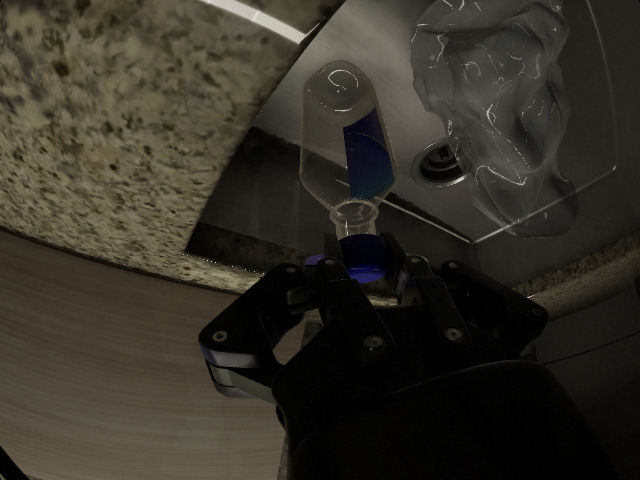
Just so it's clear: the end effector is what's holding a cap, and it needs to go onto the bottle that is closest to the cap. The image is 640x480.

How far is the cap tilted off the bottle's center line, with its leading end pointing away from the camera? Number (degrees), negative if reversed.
-1

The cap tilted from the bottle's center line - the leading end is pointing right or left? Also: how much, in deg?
0 degrees

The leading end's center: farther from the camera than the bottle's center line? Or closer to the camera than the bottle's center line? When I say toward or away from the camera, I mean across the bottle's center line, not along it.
closer

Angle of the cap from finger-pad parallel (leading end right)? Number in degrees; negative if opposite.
0

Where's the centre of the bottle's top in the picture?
(356, 243)

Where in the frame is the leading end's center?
(359, 245)

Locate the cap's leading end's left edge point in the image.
(334, 247)

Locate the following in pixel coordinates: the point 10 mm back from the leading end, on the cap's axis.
(361, 260)

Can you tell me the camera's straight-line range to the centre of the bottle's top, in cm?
17.1 cm

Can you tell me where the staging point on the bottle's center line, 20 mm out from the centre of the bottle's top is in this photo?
(359, 273)

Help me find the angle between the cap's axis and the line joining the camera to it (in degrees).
65

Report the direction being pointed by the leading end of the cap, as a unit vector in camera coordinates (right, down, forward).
[-0.03, -0.89, 0.45]

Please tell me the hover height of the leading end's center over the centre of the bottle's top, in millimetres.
4

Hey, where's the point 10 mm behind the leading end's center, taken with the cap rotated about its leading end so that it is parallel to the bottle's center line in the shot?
(361, 260)

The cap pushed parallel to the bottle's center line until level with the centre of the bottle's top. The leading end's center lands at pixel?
(358, 238)
